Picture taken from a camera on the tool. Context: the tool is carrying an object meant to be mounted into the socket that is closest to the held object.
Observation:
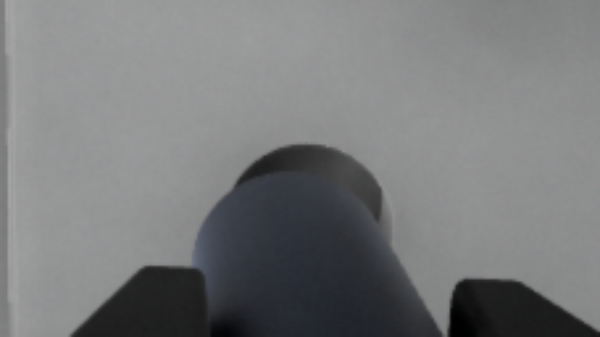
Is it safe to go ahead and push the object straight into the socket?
Not yet. Tilt the object's rear end 3.6° left, pivoting on its leading end. Shift the object 0.25 cm right and 0.48 cm toward the bottom of the picture. Then push it straight in.
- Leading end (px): [289, 268]
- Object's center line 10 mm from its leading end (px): [300, 300]
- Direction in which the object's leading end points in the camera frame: [0.02, 0.00, 1.00]

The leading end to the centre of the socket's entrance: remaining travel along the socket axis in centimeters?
Unclear when looking along the axis: about 2.30 to 4.10 cm. A look from the side would settle it.
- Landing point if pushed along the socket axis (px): [283, 180]
